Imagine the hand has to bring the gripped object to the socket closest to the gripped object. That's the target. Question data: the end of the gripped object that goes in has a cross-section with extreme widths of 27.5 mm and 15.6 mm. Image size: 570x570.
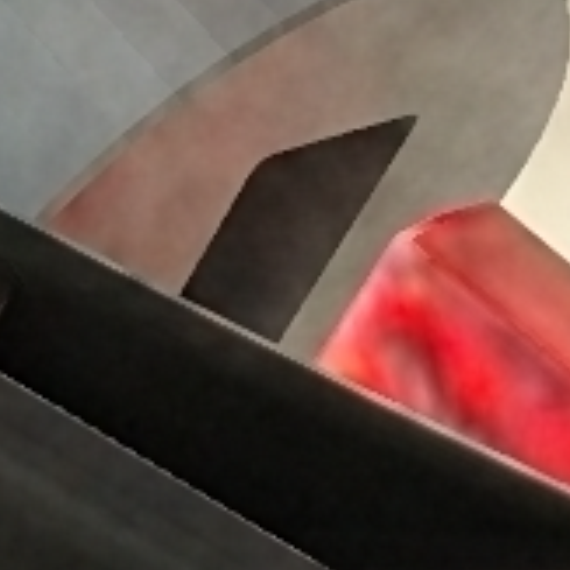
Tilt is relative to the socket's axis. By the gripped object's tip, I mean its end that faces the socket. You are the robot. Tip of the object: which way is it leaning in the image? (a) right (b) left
b
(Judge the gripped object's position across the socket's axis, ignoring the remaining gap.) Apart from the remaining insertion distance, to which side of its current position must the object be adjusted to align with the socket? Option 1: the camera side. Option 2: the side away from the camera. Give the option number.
2
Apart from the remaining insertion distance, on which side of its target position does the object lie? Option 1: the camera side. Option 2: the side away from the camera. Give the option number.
1
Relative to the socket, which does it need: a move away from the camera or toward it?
away
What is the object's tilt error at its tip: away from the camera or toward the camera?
The tip is off by 4° toward the camera.
